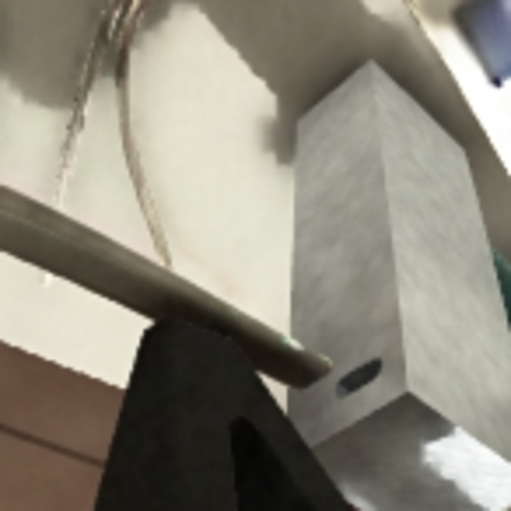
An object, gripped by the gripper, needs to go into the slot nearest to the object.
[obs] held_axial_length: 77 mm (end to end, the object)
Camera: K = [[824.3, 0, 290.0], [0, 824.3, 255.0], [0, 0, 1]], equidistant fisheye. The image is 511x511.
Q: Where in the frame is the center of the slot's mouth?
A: (358, 378)
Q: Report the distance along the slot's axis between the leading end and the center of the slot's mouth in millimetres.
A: 2.2 mm
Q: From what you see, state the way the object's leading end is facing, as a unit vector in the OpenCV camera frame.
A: [0.74, 0.42, 0.52]
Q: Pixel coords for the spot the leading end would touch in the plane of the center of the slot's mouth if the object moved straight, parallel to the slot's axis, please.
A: (328, 384)
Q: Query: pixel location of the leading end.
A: (318, 377)
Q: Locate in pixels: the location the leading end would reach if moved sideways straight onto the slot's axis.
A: (348, 371)
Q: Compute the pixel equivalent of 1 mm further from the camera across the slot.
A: 3.9
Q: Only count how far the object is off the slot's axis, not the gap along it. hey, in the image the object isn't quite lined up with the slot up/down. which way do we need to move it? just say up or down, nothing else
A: up
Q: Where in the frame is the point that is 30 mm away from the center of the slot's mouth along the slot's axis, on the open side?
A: (202, 266)
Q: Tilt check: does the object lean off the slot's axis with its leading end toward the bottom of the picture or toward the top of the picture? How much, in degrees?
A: 8° up
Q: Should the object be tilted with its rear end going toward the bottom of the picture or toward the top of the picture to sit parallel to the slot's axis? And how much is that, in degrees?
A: 8° up
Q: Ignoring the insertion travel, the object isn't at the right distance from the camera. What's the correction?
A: Bring it closer to the camera.
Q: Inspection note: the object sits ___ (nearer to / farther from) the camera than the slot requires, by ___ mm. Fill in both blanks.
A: Farther from, 5.6 mm
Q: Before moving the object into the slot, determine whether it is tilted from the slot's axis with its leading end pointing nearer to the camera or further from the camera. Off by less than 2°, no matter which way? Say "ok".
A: Further
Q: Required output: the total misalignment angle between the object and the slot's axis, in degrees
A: 9
